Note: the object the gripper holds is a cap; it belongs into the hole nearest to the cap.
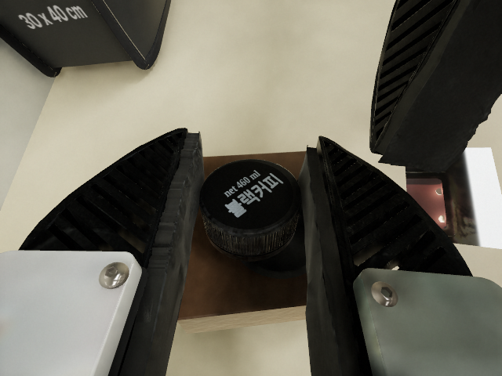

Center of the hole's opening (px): (279, 228)
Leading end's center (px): (250, 220)
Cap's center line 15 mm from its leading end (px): (251, 198)
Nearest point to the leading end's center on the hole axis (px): (281, 220)
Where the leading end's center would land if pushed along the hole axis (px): (250, 228)
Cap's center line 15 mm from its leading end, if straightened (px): (252, 200)

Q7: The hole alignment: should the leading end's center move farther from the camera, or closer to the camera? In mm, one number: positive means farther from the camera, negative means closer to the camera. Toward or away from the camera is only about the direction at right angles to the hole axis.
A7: 2.5

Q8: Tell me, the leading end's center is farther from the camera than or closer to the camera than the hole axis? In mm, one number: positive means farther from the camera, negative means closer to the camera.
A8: -2.5

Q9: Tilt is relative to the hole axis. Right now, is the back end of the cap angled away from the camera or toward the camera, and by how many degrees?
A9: Away from the camera, 4 degrees

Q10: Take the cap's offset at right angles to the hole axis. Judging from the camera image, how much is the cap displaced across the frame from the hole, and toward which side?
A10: 13.2 mm toward the left

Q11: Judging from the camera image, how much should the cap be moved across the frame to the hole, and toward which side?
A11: 13.2 mm toward the right
